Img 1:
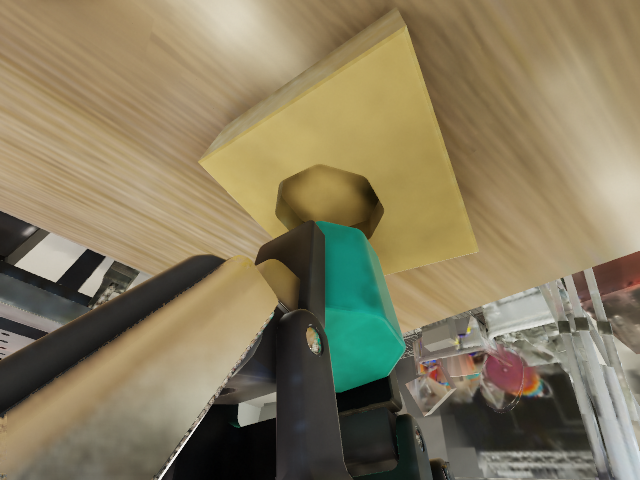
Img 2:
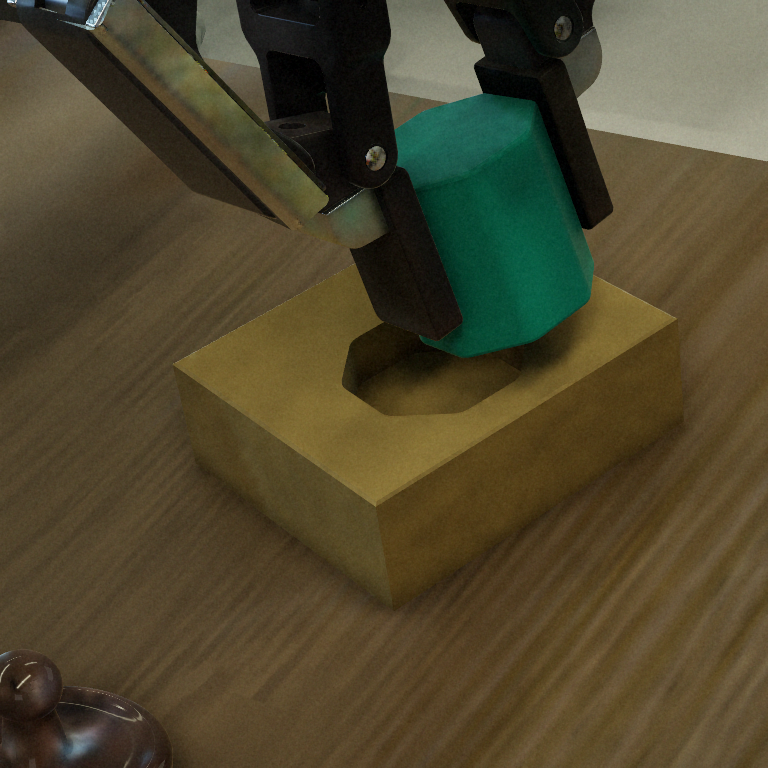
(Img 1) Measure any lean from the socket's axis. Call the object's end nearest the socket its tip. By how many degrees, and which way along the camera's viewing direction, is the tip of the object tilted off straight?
12° away from the camera

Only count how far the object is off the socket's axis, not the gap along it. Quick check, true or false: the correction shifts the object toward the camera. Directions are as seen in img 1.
True

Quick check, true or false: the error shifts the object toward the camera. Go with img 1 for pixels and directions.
False

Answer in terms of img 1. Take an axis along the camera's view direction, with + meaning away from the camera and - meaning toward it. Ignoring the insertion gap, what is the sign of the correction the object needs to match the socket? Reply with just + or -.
-

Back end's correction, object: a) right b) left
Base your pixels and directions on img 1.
b

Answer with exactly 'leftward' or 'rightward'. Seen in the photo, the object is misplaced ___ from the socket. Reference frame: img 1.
rightward

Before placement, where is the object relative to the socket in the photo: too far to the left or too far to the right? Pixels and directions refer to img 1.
It's too far to the right.

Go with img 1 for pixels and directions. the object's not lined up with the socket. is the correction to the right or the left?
to the left
